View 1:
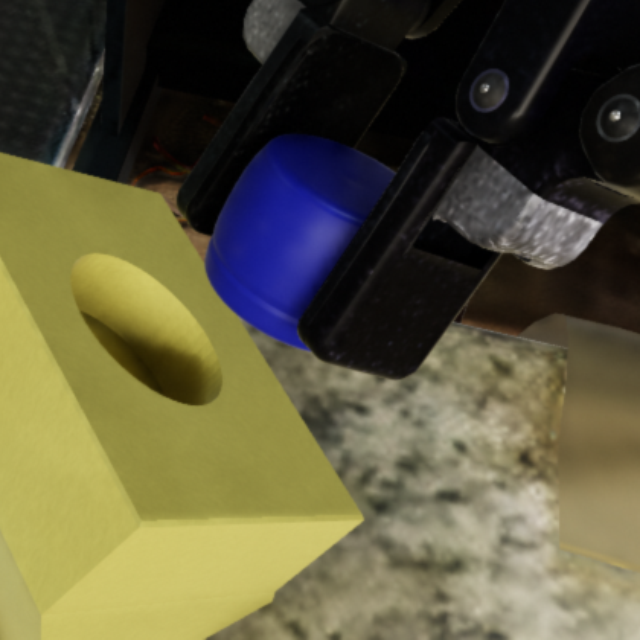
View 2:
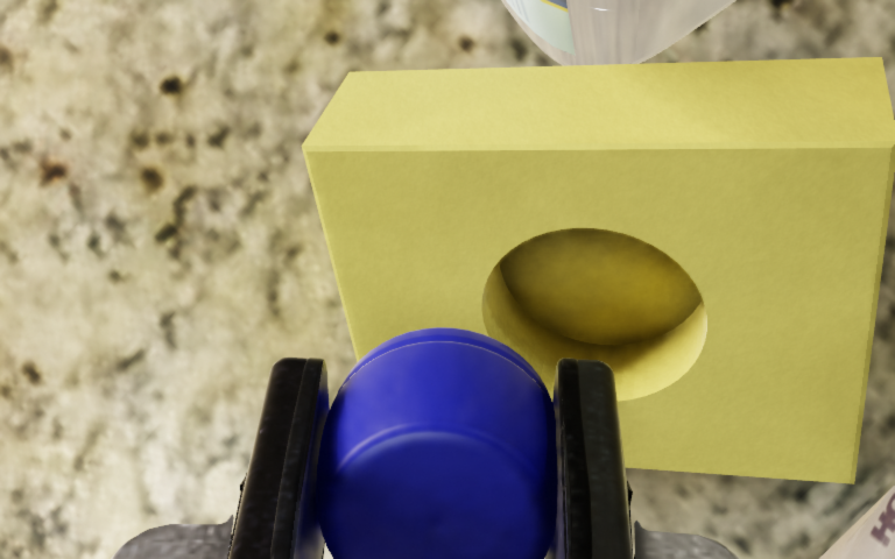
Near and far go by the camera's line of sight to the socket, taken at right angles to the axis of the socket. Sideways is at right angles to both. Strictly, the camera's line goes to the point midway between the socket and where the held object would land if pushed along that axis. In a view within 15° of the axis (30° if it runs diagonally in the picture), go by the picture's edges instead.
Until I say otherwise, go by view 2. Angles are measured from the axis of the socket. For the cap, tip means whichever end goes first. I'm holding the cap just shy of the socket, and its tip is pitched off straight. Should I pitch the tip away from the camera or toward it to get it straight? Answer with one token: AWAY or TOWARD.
TOWARD
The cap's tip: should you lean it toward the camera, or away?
toward
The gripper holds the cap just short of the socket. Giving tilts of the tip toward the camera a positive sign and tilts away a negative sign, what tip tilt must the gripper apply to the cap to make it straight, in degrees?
+15°
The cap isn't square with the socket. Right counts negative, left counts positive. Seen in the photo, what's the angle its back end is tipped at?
-8°
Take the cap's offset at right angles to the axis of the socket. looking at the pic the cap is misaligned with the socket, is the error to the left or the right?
to the left
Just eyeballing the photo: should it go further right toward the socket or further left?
It should go further right.
